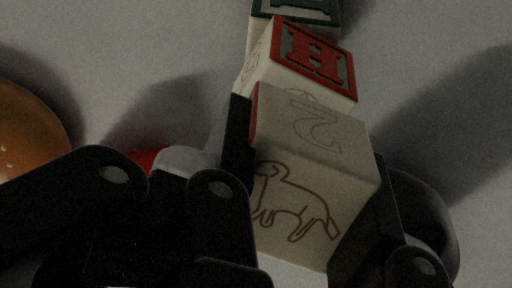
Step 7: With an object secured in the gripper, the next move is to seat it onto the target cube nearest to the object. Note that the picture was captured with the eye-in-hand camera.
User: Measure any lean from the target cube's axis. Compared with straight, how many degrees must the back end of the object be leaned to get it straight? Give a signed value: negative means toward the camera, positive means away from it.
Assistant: +7°
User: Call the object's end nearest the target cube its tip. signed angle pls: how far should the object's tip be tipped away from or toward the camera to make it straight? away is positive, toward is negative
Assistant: -7°
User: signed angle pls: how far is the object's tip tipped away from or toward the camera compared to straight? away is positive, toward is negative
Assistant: +7°
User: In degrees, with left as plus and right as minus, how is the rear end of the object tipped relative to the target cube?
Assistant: -3°
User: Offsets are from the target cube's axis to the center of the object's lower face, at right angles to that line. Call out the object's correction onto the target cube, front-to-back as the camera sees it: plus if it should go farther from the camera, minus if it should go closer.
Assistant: +3.4 mm
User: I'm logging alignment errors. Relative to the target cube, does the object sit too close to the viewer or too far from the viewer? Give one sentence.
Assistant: It sits too close to the viewer.
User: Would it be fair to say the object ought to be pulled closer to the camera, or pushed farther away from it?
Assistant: pushed
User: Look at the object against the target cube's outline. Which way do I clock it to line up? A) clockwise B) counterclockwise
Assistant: A
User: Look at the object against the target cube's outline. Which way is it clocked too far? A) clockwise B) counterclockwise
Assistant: B
